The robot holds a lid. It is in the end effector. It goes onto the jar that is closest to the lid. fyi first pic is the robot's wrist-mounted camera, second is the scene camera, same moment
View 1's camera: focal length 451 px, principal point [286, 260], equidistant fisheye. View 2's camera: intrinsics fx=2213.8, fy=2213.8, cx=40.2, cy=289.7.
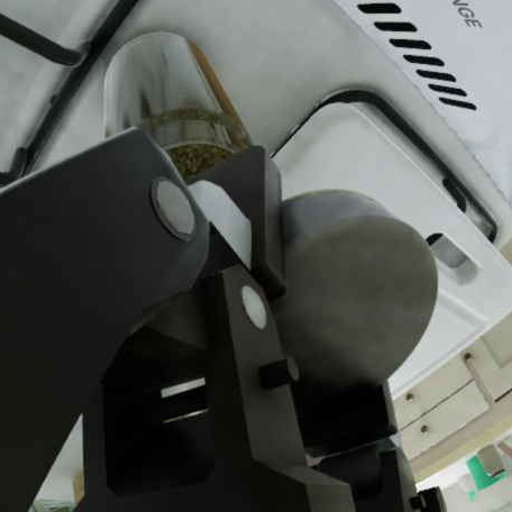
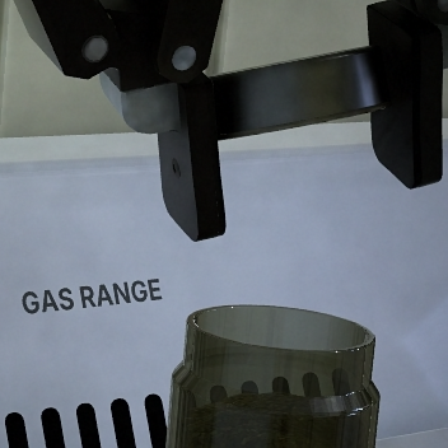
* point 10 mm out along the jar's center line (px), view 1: [198, 229]
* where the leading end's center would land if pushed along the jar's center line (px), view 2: [270, 306]
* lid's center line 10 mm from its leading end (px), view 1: [335, 321]
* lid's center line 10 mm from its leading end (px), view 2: [279, 79]
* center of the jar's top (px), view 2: [281, 327]
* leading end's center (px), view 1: [312, 293]
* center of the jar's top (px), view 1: [191, 204]
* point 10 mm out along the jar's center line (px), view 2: [285, 281]
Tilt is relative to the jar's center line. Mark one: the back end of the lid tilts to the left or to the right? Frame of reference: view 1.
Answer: right
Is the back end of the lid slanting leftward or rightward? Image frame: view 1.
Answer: It slants rightward.
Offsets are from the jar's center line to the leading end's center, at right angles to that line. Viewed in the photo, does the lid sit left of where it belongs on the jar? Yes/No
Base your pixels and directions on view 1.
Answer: No
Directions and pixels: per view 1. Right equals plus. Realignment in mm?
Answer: -18 mm
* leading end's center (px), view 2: [288, 125]
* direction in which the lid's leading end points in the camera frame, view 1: [-0.40, -0.46, 0.79]
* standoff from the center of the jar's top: 41 mm
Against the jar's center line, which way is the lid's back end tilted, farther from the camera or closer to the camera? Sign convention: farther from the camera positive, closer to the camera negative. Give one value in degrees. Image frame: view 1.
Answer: -15
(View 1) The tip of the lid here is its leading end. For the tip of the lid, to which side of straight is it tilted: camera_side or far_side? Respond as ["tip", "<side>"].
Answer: ["tip", "far_side"]
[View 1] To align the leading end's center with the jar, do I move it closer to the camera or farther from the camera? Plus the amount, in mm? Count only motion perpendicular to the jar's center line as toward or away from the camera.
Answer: 0 mm
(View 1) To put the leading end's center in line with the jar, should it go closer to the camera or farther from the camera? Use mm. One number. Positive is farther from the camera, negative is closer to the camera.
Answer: 0
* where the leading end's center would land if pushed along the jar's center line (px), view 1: [255, 178]
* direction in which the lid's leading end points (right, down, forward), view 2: [0.19, 0.98, 0.09]
